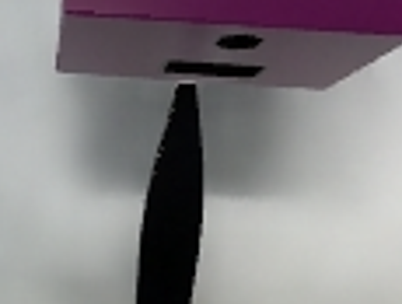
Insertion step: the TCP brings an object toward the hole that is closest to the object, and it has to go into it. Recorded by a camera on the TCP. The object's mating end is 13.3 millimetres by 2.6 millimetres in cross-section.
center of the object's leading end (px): [186, 84]
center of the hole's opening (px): [212, 69]
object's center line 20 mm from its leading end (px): [176, 190]
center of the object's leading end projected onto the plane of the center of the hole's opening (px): [189, 67]
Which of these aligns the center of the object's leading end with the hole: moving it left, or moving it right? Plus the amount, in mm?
4.7 mm right
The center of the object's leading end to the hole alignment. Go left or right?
right
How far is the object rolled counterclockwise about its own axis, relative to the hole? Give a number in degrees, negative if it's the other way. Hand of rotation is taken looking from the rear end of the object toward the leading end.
-2
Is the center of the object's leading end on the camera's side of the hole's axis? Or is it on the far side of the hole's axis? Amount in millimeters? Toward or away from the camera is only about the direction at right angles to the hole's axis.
Unclear from this view: somewhere between 7.0 mm to the camera's side and 3.0 mm to the far side. A closer look or another angle would help.
